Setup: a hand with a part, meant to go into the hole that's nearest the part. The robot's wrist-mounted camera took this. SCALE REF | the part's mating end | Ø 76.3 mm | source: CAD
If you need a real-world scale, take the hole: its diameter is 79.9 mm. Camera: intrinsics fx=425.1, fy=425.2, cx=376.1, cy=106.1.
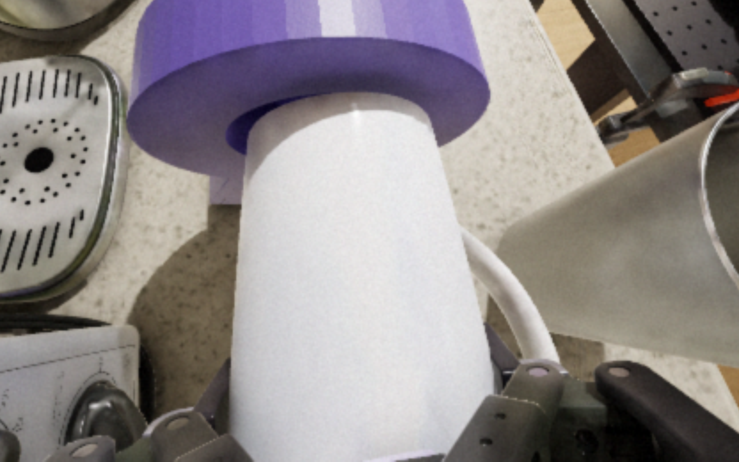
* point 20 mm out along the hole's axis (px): (325, 178)
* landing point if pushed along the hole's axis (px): (339, 117)
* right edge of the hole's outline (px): (409, 124)
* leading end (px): (340, 128)
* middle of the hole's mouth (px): (321, 134)
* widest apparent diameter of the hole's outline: 186 px
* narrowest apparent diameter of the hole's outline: 68 px
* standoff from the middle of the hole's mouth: 4.5 mm
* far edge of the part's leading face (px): (341, 154)
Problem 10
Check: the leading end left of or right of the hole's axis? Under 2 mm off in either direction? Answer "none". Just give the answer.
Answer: right
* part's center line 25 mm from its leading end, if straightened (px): (347, 188)
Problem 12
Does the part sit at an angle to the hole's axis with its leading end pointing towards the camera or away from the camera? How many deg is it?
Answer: 0°
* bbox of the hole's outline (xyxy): [225, 92, 410, 162]
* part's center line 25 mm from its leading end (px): (346, 188)
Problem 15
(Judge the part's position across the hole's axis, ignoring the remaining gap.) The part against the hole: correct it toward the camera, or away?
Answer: away
